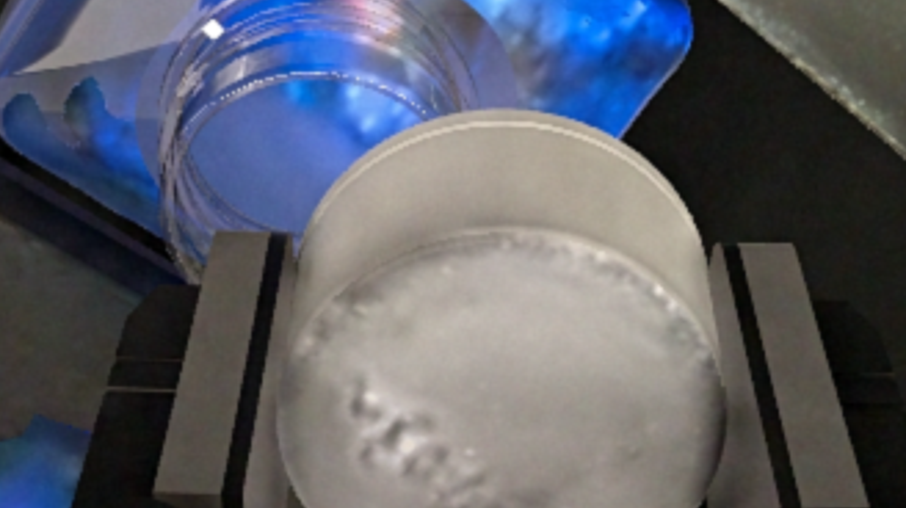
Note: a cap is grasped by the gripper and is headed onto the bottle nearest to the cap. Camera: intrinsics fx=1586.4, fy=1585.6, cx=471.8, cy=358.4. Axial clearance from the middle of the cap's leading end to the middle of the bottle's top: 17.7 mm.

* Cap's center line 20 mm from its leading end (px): [500, 413]
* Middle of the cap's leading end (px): [500, 301]
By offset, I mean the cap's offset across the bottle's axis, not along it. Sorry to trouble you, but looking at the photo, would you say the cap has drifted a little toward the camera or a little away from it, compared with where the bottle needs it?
away
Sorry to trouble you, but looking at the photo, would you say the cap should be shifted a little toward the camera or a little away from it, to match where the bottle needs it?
toward
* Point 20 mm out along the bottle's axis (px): [323, 306]
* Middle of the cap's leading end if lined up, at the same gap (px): [322, 295]
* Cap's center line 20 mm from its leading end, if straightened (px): [525, 411]
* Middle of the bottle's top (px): [319, 216]
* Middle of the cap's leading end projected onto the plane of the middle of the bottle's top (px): [481, 223]
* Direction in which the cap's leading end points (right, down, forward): [0.01, -0.52, 0.86]
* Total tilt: 6.3°
